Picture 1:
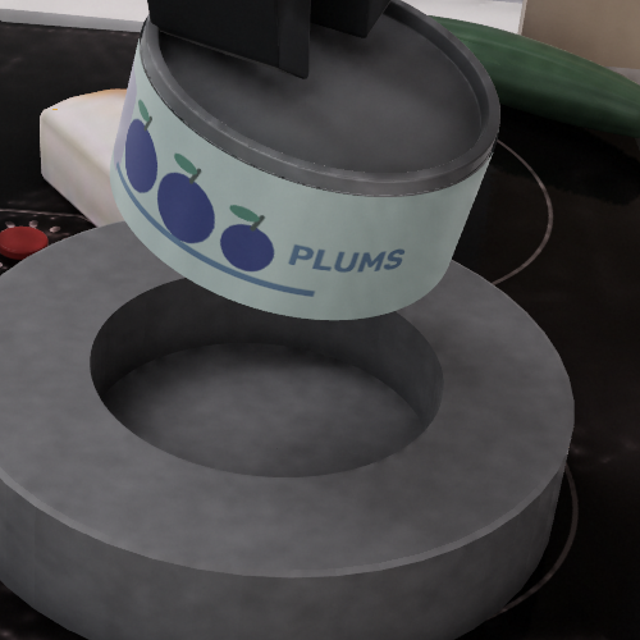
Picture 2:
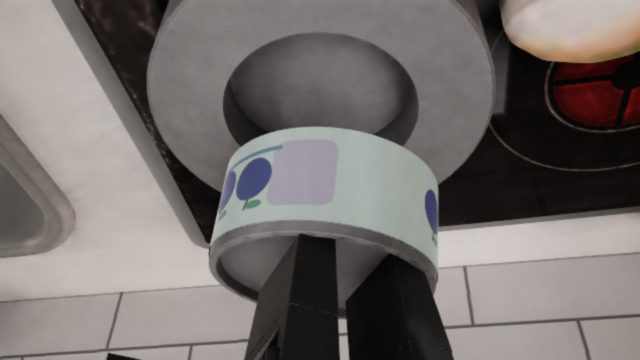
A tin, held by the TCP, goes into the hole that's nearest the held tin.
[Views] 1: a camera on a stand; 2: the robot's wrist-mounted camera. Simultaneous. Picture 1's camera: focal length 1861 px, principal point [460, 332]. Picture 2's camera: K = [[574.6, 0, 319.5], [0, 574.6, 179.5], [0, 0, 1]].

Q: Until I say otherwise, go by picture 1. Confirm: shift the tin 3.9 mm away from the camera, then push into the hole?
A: No. That move goes the wrong way. Tilt the tin's rear end 9° left and 6° away from the camera, pivoting on its leading end. Move the tin 3.9 mm toward the camera. Then guide it straight in.
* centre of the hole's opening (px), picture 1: [269, 366]
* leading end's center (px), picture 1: [285, 200]
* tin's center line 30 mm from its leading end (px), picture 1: [327, 65]
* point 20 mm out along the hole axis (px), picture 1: [278, 278]
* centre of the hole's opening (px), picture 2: [320, 115]
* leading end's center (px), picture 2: [331, 189]
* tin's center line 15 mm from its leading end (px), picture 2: [326, 234]
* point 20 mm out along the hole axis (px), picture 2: [319, 157]
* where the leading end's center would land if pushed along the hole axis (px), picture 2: [331, 113]
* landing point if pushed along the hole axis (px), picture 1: [270, 354]
